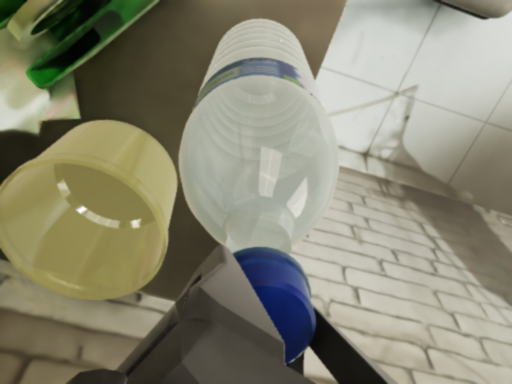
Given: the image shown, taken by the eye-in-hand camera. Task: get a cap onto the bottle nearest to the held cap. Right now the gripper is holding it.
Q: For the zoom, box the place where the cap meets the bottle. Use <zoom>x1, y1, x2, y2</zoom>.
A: <zoom>190, 194, 380, 384</zoom>
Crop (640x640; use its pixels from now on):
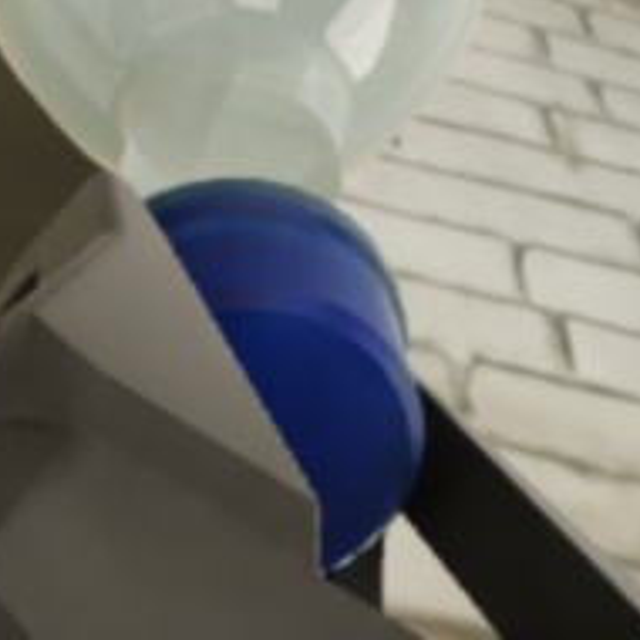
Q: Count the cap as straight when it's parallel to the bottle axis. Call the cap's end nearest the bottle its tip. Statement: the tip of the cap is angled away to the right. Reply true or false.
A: false
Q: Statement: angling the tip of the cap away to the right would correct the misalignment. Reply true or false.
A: true
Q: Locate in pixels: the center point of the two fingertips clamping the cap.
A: x=219, y=309
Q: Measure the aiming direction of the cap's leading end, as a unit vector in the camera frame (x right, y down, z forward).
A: [-0.05, -0.33, 0.94]
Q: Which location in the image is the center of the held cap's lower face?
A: x=230, y=333
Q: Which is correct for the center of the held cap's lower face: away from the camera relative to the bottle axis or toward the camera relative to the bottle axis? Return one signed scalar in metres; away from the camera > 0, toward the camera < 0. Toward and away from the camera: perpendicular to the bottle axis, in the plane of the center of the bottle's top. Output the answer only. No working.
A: 0.000
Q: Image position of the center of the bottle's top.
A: x=231, y=175
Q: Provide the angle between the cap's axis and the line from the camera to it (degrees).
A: 33°
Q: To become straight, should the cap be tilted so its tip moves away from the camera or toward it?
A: It should be tilted so its tip moves toward the camera.
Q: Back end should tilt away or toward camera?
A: away
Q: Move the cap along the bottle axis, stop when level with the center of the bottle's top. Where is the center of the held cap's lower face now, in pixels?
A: x=230, y=177
